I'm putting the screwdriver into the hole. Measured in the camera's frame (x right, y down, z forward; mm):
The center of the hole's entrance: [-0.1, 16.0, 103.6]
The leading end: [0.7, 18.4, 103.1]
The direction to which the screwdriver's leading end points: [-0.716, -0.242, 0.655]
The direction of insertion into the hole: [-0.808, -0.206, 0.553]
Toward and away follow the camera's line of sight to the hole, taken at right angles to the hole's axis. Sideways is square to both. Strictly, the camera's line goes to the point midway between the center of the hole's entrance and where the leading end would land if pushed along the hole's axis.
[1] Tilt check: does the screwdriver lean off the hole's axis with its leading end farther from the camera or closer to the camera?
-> Farther
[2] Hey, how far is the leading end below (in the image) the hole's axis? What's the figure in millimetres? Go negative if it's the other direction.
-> +2
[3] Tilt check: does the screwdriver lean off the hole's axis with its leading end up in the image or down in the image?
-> Up
